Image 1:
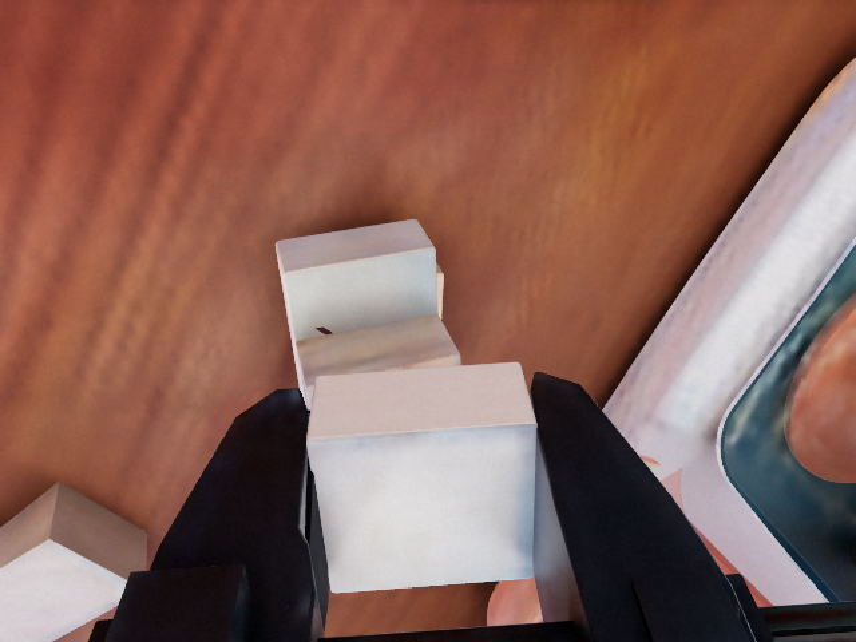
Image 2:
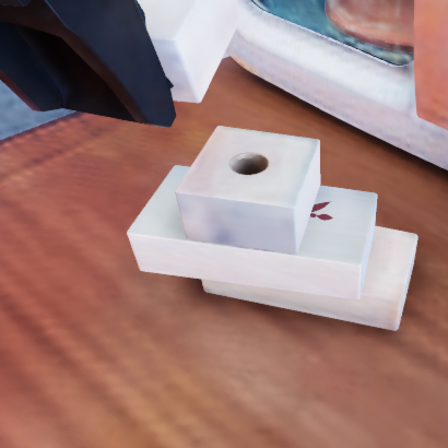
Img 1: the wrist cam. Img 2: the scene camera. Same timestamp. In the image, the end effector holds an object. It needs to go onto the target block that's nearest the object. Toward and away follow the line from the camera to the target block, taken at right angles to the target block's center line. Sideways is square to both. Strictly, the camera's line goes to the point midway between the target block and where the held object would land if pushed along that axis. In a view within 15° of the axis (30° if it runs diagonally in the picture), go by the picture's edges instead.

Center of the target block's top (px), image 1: (391, 427)
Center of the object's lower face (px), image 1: (423, 445)
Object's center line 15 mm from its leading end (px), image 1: (427, 512)
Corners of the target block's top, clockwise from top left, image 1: (305, 385), (461, 353), (465, 463), (324, 496)
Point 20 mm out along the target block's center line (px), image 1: (416, 497)
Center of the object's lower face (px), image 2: (158, 51)
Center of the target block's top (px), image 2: (253, 163)
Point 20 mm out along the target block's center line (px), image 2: (244, 92)
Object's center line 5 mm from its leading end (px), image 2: (149, 31)
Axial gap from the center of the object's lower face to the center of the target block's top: 27.1 mm
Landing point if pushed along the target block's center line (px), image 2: (180, 152)
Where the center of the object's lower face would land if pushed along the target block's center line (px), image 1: (384, 351)
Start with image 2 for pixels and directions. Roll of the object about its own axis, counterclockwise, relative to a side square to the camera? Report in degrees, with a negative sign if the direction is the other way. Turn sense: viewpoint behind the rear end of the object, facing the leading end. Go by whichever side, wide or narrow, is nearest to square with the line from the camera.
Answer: -34
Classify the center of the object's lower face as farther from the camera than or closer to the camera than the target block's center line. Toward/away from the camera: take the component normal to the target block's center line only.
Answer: Farther
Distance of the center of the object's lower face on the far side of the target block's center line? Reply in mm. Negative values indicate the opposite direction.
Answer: +7.9
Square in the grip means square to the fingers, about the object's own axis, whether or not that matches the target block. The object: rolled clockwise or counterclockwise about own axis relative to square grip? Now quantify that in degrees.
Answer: 0°
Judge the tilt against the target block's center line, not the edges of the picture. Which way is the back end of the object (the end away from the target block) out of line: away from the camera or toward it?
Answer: Toward it
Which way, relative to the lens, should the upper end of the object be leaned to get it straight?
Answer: Away from the lens
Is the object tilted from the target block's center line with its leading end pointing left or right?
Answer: Right
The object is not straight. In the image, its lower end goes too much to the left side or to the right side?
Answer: right
